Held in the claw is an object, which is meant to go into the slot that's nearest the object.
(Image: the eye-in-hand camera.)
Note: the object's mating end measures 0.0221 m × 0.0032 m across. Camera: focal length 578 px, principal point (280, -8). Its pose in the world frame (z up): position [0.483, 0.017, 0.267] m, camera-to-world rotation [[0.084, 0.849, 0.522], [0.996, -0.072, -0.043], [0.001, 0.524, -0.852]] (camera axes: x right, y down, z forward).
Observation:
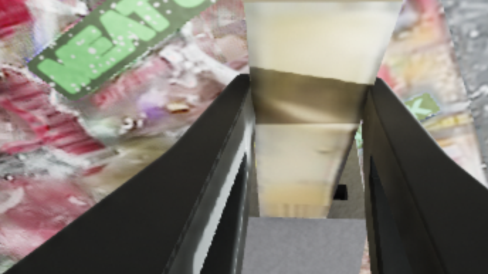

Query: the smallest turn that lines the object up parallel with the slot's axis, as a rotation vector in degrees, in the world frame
[-3, -25, -2]
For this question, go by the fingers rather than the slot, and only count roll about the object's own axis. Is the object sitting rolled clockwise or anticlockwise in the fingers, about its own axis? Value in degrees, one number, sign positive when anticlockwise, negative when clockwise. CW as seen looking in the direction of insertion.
1
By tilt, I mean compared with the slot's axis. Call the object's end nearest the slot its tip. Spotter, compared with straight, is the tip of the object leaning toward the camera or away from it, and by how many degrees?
Away from the camera, 25°
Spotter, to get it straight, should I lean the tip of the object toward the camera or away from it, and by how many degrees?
Toward the camera, 25°
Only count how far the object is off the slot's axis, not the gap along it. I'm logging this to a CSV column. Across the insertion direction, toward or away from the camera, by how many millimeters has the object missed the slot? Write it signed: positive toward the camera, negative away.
11.1
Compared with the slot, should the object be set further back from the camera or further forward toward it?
Further back
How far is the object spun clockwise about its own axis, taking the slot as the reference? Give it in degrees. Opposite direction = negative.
1
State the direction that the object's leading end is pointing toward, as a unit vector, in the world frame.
[0.90, -0.08, -0.42]
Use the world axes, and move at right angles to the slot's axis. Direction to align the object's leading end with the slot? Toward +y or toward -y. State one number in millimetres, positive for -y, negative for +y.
-6.4
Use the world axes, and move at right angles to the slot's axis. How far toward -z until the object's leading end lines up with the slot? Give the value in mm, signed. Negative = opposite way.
10.5
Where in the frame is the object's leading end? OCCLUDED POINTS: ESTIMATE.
(293, 213)
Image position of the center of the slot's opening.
(310, 191)
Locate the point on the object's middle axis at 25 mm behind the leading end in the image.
(295, 193)
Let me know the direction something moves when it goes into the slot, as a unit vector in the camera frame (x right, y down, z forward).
[-0.04, 0.85, 0.52]
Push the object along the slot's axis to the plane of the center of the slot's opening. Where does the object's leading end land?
(292, 216)
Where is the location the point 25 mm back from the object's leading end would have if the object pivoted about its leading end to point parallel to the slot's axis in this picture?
(297, 160)
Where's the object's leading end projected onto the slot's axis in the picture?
(311, 188)
